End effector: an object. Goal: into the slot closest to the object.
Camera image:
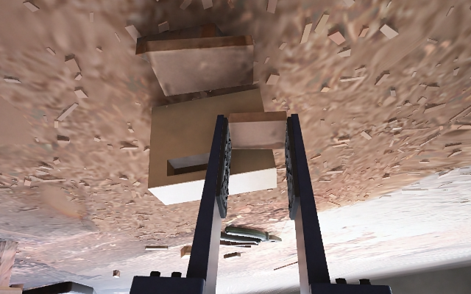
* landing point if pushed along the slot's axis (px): [258, 149]

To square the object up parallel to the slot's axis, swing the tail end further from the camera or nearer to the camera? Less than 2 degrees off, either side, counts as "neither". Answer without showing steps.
nearer

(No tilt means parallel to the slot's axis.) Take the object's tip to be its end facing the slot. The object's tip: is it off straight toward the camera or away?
Toward, by 12.3°.
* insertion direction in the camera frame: [0.14, 0.49, 0.86]

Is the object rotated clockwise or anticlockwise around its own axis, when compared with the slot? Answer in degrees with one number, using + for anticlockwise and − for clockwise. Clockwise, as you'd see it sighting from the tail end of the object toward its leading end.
-9.8
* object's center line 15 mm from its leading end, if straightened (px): [256, 132]

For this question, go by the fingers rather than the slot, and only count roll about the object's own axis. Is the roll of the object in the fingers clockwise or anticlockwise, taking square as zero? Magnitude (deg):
clockwise, 1.9 degrees
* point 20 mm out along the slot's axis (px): [186, 148]

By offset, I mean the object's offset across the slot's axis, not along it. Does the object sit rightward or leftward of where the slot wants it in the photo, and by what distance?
Rightward, 41.7 mm

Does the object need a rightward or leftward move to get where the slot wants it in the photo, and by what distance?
Leftward, 41.7 mm
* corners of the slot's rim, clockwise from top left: [167, 159], [222, 150], [224, 167], [166, 176]

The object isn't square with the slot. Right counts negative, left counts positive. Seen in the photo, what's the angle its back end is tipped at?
-3.9°

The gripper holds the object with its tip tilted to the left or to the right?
The tip is tilted to the left.
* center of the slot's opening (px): [195, 163]
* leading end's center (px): [258, 145]
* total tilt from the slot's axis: 12.9 degrees
